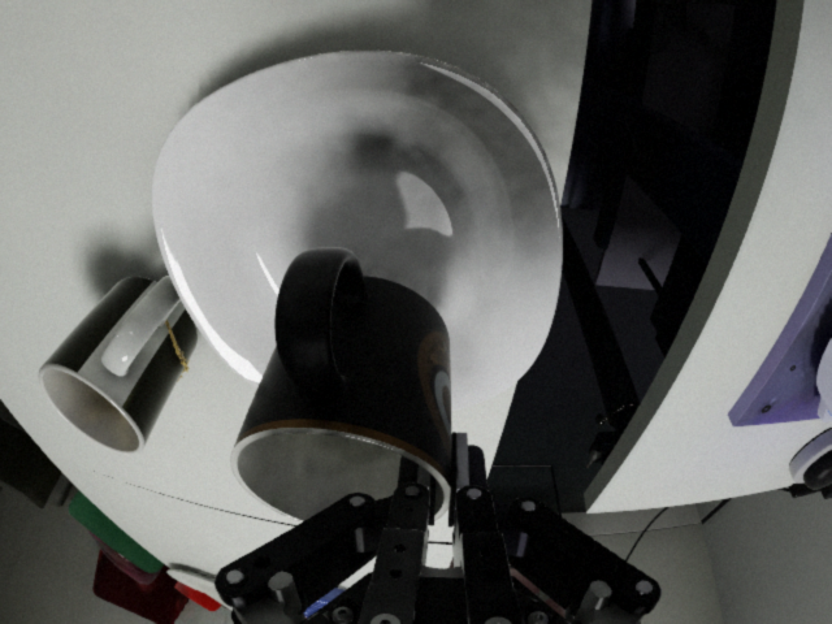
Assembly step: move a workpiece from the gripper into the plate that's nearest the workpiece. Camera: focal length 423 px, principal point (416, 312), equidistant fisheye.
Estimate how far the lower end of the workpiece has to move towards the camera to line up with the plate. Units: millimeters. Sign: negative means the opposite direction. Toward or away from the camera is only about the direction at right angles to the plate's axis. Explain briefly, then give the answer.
Leading end at (368, 342), plate at (339, 284)
Gap along the axis ≈ 4.1 mm
Pushed straight in, it lands at (369, 337)
Its miss has a component of 41.9 px farther from the camera
Scale that way ≈ 1.48 px/mm
Offset = 41.9 / 1.48 = 28.3 mm
=> 28.3
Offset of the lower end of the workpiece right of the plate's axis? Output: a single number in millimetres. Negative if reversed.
22.5
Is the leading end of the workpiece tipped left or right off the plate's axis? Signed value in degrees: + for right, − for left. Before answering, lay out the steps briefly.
Leading end at (368, 342)
50 mm back along its center line: (352, 417)
If it were straight, that would be at (350, 416)
The difference has a component of 2.0 px right
At about 2.22 px/mm, that's 2.0 / 2.22 = 0.9 mm
Its rear end leans asin(0.9 / 50) = 1° that way, so its leading end points left
=> -1
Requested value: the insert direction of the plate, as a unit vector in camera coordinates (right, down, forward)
[0.08, -0.62, 0.78]
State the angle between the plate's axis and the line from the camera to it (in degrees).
37 deg
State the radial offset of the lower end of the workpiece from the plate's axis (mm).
36.2 mm
